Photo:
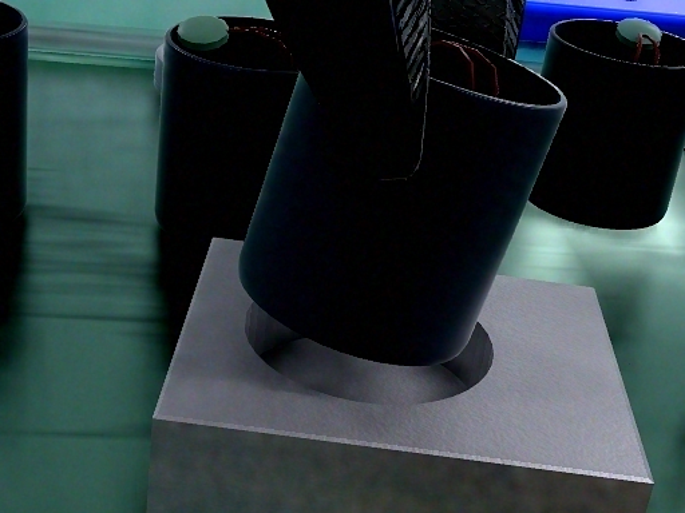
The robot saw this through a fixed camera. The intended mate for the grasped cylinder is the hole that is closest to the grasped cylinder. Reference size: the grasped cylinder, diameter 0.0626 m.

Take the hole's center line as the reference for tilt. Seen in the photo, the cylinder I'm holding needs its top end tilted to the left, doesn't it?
Yes
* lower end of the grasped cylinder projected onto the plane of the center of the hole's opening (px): [346, 335]
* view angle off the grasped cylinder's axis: 66.7 degrees
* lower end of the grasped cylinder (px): [351, 304]
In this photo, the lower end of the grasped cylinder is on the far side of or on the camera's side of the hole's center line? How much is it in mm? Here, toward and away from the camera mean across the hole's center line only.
camera's side, 3.0 mm
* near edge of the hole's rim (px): [360, 402]
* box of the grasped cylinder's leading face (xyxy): [236, 247, 463, 369]
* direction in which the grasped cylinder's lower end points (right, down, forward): [-0.32, 0.88, 0.36]
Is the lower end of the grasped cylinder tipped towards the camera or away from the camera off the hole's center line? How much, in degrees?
towards, 5.2 degrees
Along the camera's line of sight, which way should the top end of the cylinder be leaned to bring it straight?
Toward the camera
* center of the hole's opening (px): [369, 333]
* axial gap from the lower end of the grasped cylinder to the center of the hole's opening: 9.5 mm
